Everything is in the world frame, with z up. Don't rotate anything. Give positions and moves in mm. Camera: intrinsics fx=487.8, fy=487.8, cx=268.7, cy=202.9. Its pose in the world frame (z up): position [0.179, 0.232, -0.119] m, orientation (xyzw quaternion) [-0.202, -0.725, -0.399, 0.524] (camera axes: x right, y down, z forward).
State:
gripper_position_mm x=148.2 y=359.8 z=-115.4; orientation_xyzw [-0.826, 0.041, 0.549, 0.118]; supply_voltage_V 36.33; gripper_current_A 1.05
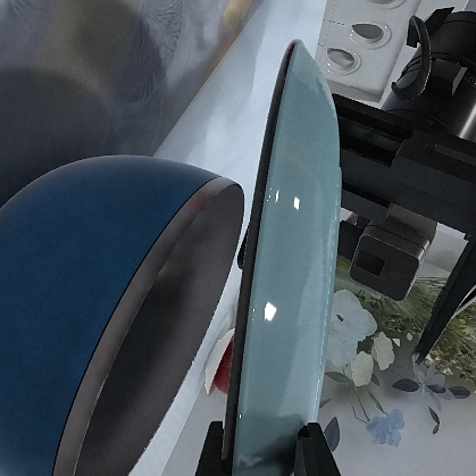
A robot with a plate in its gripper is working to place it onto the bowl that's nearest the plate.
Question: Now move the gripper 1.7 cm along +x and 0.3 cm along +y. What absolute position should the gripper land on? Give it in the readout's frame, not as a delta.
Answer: x=165.2 y=362.8 z=-115.4
